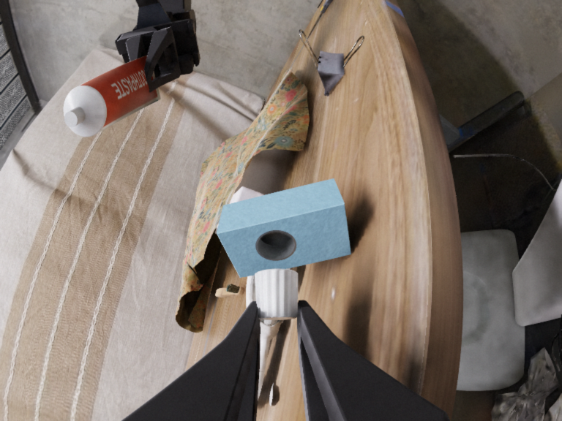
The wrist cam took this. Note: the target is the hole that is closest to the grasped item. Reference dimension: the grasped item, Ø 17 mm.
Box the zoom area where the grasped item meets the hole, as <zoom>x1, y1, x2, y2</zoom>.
<zoom>180, 170, 360, 350</zoom>
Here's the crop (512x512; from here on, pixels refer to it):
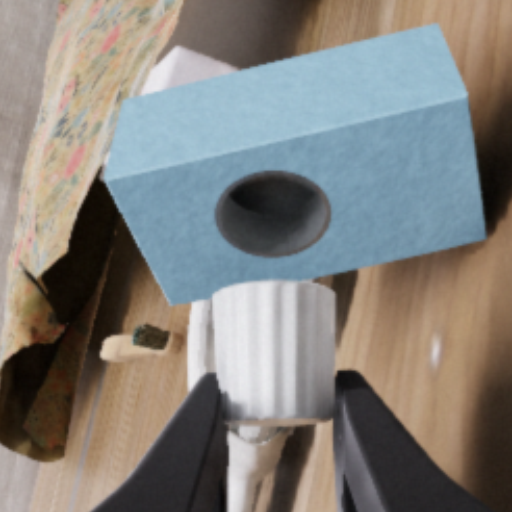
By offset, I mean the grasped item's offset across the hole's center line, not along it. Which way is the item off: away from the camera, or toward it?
toward
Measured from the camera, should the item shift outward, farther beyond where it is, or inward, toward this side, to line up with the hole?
Outward
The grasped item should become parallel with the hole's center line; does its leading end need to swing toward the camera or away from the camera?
Away
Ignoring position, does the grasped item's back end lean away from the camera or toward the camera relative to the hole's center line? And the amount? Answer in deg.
Away, 28.9°
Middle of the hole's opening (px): (273, 216)
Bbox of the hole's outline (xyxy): [220, 175, 325, 253]
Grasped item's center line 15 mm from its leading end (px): (276, 401)
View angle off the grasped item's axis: 76.3°
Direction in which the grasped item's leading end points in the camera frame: [-0.03, -0.89, 0.45]
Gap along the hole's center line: 27 mm
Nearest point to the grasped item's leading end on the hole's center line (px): (277, 338)
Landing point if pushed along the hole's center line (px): (270, 172)
